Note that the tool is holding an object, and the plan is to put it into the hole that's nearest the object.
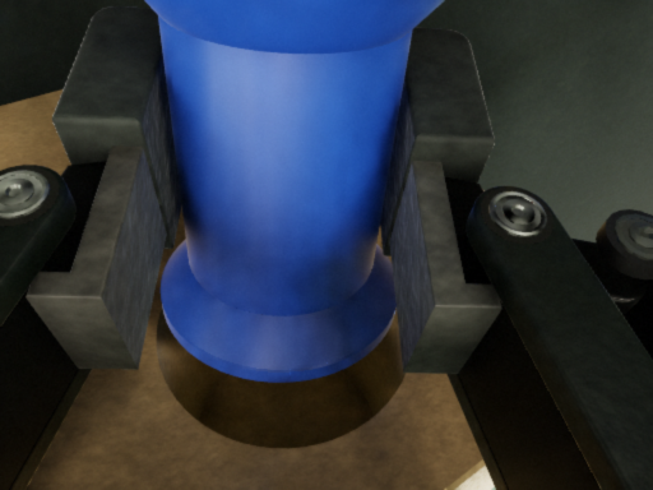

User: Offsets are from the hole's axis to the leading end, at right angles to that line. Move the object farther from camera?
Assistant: No

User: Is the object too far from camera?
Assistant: Yes

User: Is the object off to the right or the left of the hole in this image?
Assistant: The left

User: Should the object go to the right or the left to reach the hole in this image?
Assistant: The right

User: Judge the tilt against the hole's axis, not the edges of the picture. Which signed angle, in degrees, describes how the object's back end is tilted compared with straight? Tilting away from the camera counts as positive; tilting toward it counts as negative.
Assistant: +9°

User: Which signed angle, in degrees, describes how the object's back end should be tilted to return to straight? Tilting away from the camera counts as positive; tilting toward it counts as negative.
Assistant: -9°
